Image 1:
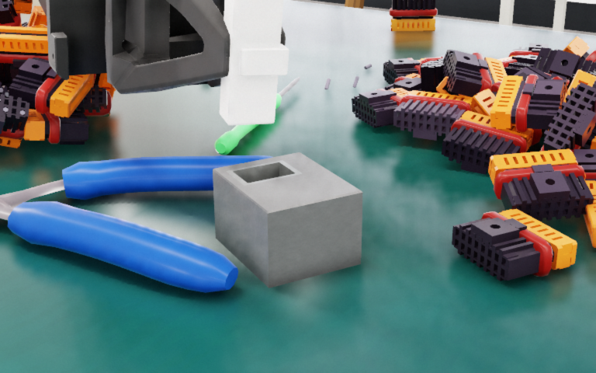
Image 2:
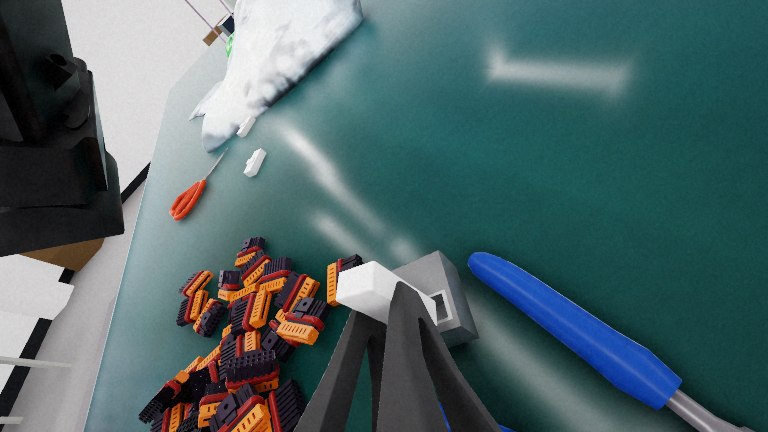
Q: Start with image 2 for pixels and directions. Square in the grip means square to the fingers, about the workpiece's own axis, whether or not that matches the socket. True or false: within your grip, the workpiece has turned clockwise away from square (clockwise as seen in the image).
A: True
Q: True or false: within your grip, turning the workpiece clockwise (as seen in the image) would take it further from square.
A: True
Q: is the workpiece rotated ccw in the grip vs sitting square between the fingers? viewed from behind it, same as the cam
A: no
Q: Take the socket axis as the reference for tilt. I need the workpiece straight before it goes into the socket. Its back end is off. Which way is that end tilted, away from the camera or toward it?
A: Away from the camera.
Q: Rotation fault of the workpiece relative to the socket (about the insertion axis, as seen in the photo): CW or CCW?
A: CW
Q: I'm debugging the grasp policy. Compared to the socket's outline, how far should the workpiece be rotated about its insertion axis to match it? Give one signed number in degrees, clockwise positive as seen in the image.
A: -9°
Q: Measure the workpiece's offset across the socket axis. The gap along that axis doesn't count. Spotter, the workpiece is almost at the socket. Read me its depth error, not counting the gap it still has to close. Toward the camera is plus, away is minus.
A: +8.0 mm
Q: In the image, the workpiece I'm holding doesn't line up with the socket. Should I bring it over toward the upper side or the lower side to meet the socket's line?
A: upper
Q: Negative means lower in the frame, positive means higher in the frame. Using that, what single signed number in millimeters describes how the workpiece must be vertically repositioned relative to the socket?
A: +4.9 mm
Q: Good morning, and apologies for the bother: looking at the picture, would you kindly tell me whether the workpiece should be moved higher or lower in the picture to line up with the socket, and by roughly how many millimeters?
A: Higher, by 4.9 mm
